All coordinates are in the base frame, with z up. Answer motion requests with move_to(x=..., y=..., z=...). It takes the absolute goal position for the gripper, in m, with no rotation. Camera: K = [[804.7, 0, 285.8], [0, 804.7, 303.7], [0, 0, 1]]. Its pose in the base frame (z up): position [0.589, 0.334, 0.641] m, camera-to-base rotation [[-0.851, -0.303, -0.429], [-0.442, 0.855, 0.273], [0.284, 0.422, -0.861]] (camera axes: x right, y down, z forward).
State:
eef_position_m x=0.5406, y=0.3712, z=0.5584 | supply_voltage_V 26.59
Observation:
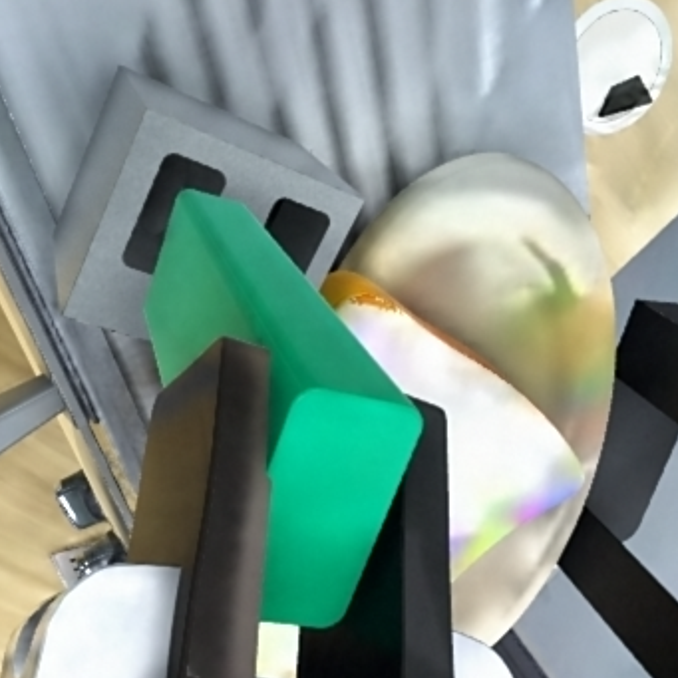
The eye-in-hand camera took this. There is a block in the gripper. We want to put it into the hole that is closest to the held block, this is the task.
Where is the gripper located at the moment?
x=0.5406, y=0.3712, z=0.5584
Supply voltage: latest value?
26.59 V
